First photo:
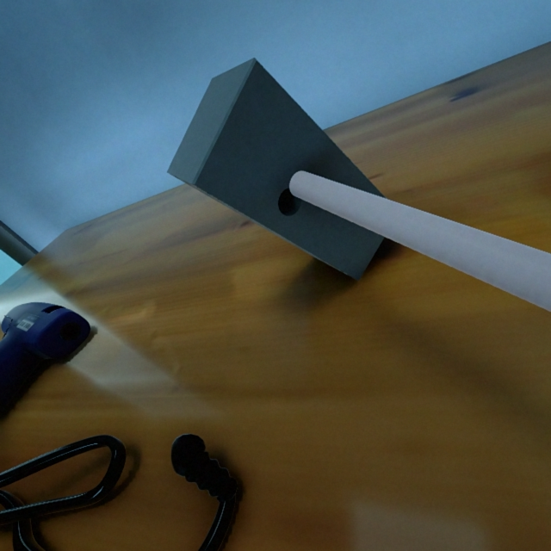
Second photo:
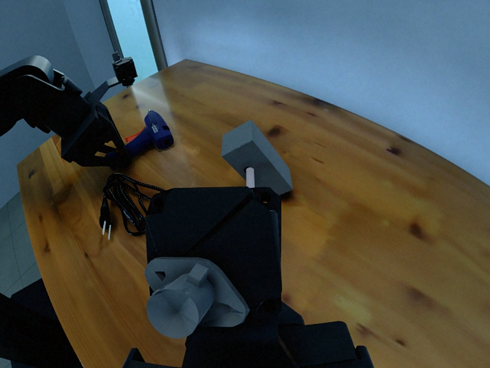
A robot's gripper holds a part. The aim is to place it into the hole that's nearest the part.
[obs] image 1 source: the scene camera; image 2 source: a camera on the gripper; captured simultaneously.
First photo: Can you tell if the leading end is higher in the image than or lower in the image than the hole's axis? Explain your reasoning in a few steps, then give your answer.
Leading end at [298, 183], hole at [290, 202]
Gap along the axis ≈ 5.7 mm
Pushed straight in, it lands at [287, 181]
Its miss has a component of 19.5 px up in the image
Scale that way ≈ 3.35 px/mm
Offset = 19.5 / 3.35 = 5.8 mm
Answer: higher
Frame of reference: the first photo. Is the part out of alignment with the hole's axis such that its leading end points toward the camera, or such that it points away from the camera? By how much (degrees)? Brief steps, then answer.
If it were straight, the part would be seen about 36° from end-on
It's seen about 40° from end-on
Its rear end leans 40 - 36 = 4° away from the camera, so its leading end points toward the camera
Answer: toward, 4°
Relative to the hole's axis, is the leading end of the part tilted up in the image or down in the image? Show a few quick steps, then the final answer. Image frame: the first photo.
Leading end at [298, 183]
50 mm back along its center line: [481, 255]
If it were straight, that would be at [488, 225]
The difference has a component of 31.0 px down in the image
At about 6.78 px/mm, that's 31.0 / 6.78 = 4.6 mm
Its rear end leans asin(4.6 / 50) = 5° that way, so its leading end points up in the image
Answer: up
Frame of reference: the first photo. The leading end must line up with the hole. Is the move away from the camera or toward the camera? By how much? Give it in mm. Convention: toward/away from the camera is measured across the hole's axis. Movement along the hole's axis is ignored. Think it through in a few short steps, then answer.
The first photo: leading end at [298, 183], hole at [290, 202]
The second photo: leading end at [250, 169], hole at [248, 170]
Let g be the gap along the axis, d the offset away from the first photo's camera, and s the offset downward in the first photo
s ≈ -5.8 mm
In the first photo it looks 0.8 mm out along the axis: 0.58 g + 0.81 d + 0.04 s = 0.8
In the second photo it looks 1.7 mm across the axis (right is positive): 0.75 d - 0.66 s = 1.7
Solving: g = 5.7 mm, d = -2.8 mm
Answer: away, 2.8 mm
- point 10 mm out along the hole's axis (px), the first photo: [309, 208]
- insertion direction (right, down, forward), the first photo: [-0.51, -0.38, 0.77]
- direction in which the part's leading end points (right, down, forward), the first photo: [-0.54, -0.47, 0.70]
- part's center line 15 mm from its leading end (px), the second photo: [250, 182]
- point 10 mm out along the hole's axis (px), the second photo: [248, 177]
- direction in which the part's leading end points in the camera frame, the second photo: [-0.01, -0.82, 0.57]
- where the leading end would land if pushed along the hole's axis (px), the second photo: [249, 165]
